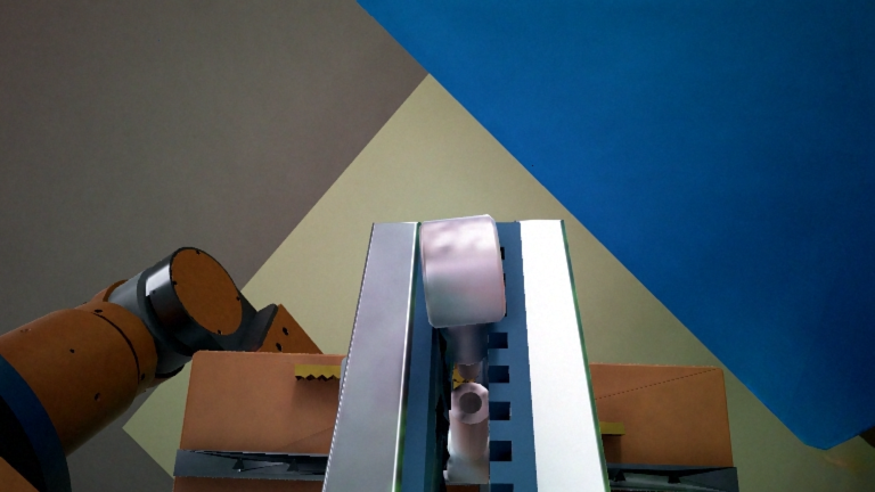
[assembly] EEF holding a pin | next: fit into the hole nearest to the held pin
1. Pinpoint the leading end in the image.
[468, 369]
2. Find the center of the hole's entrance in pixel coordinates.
[470, 403]
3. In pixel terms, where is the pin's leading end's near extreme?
[467, 380]
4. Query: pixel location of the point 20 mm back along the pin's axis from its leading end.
[465, 327]
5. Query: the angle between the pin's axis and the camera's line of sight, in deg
14 degrees
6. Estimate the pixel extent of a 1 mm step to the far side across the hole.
6.6
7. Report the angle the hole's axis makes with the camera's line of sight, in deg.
20 degrees
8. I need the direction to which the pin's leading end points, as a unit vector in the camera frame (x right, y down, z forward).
[0.06, 0.41, 0.91]
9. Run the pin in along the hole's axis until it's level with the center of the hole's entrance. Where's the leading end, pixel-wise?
[467, 377]
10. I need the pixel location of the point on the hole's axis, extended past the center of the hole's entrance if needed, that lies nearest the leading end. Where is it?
[471, 396]
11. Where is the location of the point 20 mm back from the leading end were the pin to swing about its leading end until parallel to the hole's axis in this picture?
[477, 307]
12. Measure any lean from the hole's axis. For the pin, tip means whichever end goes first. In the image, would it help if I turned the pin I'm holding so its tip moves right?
No
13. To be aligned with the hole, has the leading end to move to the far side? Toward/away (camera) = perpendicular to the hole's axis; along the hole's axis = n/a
No
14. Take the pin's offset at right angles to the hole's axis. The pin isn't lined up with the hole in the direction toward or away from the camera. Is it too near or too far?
Too far
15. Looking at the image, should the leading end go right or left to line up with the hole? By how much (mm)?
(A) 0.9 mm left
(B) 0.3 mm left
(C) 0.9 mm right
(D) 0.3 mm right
C
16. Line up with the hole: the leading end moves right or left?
Right
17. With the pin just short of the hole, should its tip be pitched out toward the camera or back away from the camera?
Out toward the camera
